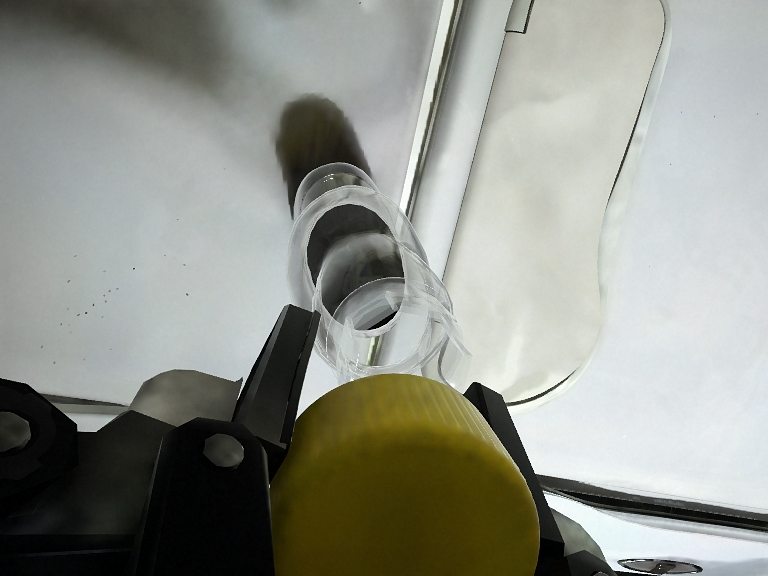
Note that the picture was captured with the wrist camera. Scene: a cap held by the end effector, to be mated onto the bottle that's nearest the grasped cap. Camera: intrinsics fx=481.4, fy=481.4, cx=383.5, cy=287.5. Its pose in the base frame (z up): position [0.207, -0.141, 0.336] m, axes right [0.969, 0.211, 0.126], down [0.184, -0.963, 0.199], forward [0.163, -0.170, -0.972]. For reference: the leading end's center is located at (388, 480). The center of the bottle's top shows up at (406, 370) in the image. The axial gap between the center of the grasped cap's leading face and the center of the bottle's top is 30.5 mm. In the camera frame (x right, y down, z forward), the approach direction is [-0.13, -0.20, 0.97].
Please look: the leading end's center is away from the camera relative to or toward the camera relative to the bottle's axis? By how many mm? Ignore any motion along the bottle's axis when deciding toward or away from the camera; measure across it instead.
Away, 3.0 mm
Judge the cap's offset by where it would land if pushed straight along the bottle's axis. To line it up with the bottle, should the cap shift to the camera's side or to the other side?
the camera's side
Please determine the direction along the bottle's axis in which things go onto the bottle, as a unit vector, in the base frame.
[0.00, 0.00, -1.00]
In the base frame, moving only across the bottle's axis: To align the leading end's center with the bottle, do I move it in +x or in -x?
+x
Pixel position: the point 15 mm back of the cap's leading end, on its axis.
(405, 553)
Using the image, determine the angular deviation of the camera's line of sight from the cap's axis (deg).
34.3 degrees
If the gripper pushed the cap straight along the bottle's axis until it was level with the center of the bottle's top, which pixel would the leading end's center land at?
(368, 396)
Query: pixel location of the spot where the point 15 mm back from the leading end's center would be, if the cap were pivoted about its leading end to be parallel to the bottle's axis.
(404, 553)
